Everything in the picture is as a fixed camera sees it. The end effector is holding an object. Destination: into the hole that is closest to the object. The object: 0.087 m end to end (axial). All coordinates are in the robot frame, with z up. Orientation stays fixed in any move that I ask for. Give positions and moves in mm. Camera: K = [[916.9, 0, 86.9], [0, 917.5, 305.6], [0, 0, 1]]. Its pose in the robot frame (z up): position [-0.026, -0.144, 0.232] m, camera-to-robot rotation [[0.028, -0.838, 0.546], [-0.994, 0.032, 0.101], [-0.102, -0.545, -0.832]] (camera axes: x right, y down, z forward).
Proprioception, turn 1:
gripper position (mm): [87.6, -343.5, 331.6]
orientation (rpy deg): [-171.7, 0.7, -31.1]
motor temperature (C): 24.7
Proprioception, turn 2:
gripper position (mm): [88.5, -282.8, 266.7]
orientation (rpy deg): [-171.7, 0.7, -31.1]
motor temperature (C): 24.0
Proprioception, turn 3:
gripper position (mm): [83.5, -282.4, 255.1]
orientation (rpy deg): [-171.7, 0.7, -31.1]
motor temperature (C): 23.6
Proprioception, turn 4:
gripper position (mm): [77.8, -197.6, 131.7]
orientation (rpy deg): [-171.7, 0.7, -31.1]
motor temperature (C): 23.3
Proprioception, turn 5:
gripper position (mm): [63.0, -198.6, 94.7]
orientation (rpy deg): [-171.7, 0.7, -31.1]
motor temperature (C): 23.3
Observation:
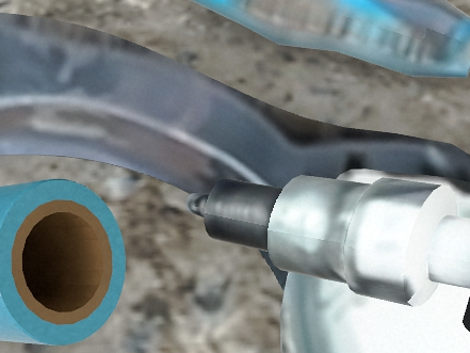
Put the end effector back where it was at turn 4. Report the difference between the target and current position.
[14.8, 1.0, 37.0]
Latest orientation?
[-171.7, 0.7, -31.1]
